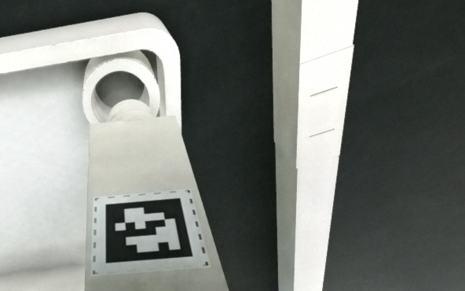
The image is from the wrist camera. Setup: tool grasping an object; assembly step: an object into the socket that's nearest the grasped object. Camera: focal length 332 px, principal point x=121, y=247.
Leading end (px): x=130, y=121
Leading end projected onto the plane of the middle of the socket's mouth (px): x=129, y=118
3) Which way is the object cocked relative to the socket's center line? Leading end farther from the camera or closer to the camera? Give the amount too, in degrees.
6° closer
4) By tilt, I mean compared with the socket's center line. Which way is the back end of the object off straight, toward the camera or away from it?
Away from the camera, by 6°.
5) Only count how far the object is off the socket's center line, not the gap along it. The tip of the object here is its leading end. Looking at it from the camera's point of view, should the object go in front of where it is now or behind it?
front
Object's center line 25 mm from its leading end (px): x=134, y=155
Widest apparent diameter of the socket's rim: 60 px
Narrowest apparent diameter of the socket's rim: 58 px
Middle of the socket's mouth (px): x=120, y=102
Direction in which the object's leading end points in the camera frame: [-0.05, -0.76, 0.65]
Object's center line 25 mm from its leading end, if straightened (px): x=134, y=149
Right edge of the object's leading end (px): x=153, y=117
